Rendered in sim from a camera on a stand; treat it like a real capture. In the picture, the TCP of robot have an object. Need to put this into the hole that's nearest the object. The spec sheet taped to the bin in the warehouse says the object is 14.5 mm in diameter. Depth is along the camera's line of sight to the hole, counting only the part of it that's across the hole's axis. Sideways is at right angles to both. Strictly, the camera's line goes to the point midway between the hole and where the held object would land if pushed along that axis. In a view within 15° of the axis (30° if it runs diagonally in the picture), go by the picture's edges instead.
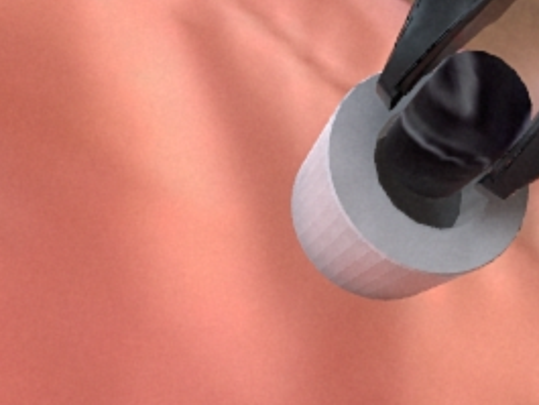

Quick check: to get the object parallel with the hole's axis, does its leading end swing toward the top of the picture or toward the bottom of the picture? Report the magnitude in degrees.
1.4 degrees up
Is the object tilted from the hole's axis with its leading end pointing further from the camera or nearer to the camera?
nearer
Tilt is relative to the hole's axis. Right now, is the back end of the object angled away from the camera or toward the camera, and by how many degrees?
Away from the camera, 3.0 degrees
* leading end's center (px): (429, 154)
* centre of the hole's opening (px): (437, 165)
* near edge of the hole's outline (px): (392, 204)
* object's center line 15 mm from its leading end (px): (476, 108)
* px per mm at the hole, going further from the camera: 5.3
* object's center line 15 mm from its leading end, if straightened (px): (474, 113)
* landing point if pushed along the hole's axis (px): (426, 156)
